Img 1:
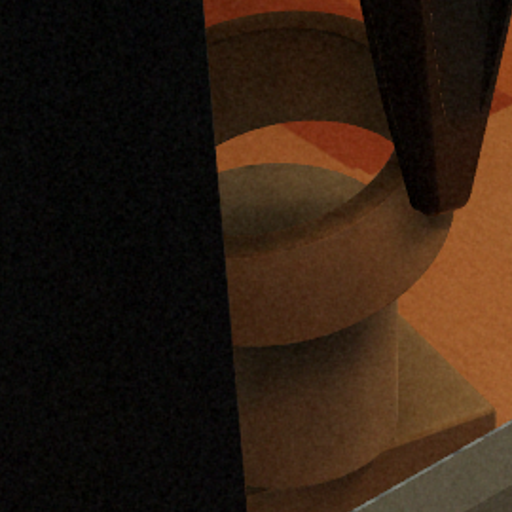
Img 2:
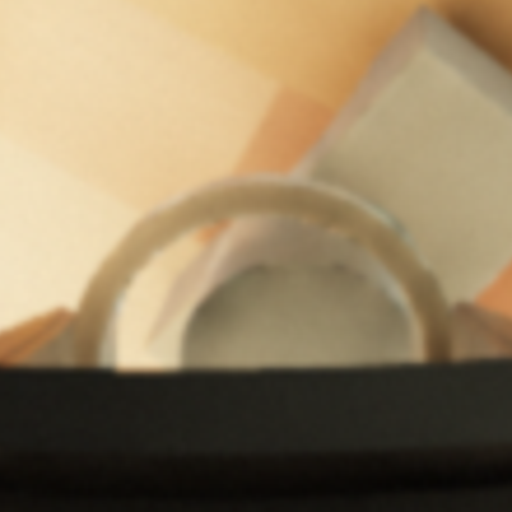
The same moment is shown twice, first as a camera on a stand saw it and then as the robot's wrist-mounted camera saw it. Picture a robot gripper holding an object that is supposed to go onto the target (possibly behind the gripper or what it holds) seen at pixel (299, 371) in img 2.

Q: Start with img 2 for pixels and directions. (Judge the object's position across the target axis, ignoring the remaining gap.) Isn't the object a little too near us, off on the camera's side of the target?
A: Yes

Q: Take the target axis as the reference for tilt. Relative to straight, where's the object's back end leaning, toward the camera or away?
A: It's leaning toward the camera.

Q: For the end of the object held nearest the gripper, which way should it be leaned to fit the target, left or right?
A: left

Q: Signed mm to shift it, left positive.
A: -5 mm

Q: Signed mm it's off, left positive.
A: 5 mm

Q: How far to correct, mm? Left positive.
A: -5 mm
